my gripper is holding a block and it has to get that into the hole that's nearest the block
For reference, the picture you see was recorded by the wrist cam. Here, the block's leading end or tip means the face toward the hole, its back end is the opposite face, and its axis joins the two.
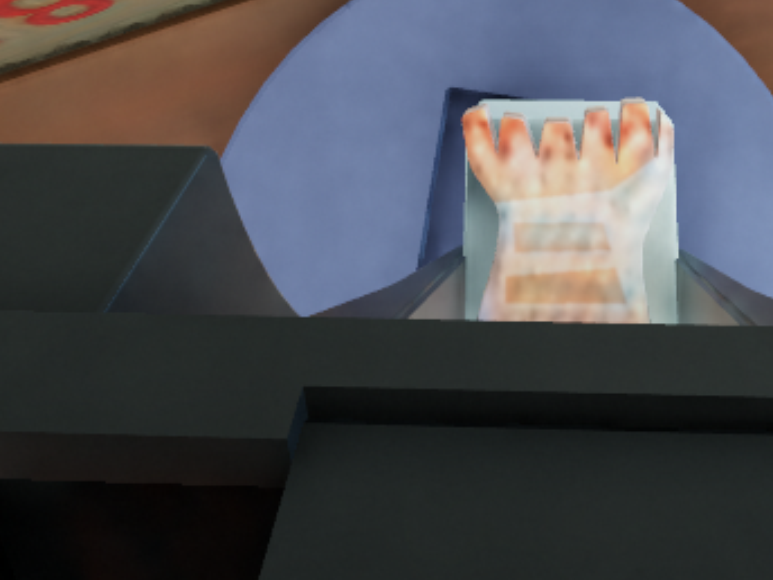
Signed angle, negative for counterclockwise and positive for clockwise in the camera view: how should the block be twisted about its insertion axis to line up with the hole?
8°
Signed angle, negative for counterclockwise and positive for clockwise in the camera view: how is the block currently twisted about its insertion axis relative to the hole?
-8°
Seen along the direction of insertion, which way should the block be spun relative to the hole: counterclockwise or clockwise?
It should be spun clockwise.
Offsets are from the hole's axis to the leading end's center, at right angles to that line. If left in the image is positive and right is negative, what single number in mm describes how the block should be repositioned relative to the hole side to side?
+12 mm
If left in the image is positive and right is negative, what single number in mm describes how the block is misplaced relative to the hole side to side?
-12 mm
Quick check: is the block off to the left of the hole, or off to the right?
It's off to the right.
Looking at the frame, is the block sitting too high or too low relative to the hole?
Too high
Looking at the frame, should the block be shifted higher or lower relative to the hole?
Lower
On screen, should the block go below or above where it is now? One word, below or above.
below
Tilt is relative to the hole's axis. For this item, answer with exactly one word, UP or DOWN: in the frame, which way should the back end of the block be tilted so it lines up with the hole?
UP
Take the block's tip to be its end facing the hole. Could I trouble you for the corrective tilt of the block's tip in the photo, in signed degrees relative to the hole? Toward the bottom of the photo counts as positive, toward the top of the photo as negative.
+5°
